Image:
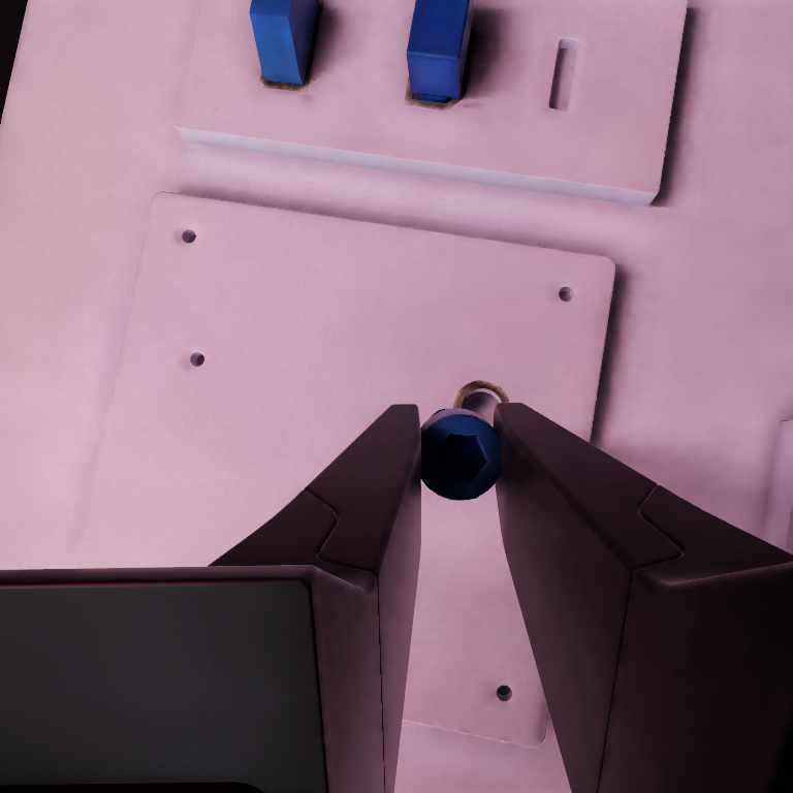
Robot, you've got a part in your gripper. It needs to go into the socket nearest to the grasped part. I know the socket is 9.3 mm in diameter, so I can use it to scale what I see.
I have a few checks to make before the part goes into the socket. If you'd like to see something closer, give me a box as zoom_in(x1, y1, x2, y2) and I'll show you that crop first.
zoom_in(350, 380, 530, 560)
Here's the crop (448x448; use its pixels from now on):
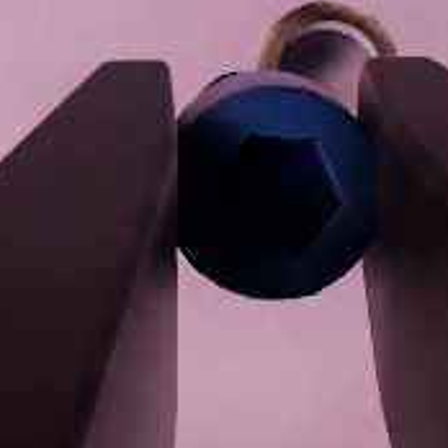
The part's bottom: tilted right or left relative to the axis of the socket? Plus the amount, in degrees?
left, 5°
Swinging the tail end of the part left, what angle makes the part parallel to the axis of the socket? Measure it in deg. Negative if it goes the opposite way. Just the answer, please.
5
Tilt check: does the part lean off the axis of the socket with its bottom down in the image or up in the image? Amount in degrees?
up, 11°
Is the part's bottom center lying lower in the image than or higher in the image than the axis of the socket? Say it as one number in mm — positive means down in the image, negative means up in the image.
6.6
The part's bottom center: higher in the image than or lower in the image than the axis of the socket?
lower
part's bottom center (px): (242,125)
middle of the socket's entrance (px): (329,71)
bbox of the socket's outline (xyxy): [277, 20, 380, 122]
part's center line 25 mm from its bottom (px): (270,185)
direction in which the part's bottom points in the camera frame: [0.01, -0.09, 1.00]
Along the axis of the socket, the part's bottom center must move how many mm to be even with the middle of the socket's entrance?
Can't tell exactly when looking along the axis: about 26 to 44 mm. A side view would help.
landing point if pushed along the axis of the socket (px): (249,143)
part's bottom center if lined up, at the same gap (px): (344,34)
